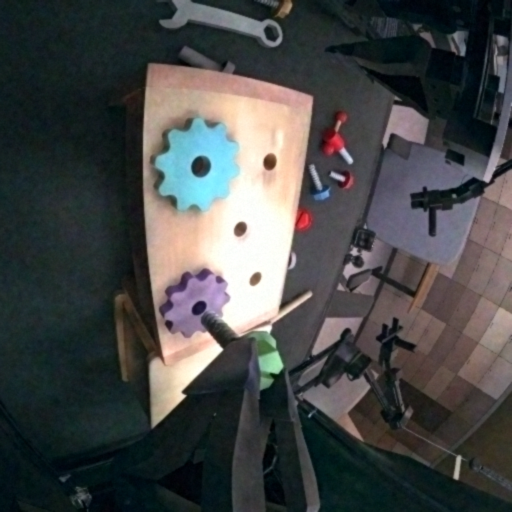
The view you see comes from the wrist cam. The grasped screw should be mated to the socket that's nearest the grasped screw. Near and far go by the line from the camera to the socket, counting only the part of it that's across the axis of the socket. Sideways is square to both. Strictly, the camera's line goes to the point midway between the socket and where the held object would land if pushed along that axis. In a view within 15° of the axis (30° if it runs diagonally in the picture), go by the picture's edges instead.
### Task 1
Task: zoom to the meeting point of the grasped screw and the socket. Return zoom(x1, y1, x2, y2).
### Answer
zoom(170, 260, 280, 370)
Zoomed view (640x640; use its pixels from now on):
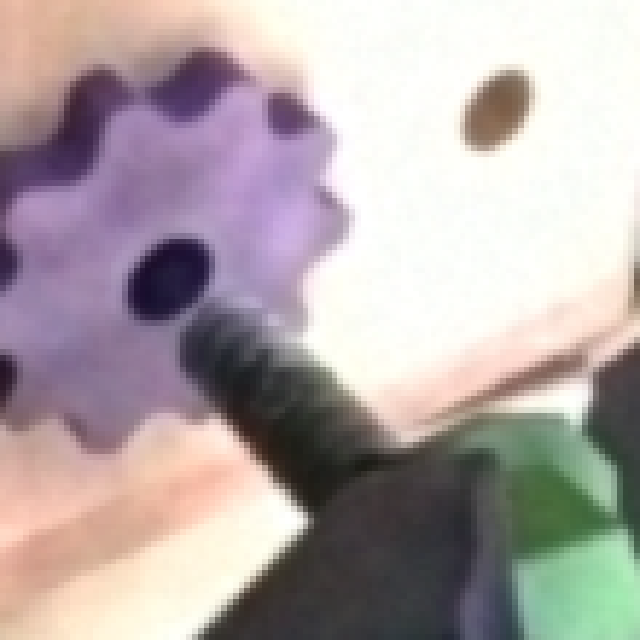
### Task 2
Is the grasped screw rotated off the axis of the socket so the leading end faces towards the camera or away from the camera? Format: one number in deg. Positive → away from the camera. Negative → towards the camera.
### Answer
+11
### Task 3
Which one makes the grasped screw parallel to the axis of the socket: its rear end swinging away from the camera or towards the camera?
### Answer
Away
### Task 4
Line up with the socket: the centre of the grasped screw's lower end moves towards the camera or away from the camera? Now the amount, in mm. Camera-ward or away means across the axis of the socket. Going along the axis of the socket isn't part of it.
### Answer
6.7 mm away
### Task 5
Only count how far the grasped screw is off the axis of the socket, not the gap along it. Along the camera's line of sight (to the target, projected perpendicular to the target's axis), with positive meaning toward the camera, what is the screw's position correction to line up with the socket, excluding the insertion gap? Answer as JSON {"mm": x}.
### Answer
{"mm": -6.7}
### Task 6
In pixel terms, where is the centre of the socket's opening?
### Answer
(170, 280)
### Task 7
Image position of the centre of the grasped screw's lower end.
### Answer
(220, 332)
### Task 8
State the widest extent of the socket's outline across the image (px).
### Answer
99
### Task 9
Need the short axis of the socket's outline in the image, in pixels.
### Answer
68
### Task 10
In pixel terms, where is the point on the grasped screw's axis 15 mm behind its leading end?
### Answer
(284, 401)
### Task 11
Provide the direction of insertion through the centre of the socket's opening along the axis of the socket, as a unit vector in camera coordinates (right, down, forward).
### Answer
[-0.64, -0.41, 0.65]
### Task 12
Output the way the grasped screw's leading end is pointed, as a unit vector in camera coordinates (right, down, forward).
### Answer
[-0.57, -0.29, 0.77]
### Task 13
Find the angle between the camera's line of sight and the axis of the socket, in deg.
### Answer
47
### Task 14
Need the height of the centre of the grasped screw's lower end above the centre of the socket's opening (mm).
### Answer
16.7
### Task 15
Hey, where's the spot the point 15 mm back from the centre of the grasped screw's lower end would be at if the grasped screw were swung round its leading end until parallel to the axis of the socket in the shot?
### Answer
(297, 413)
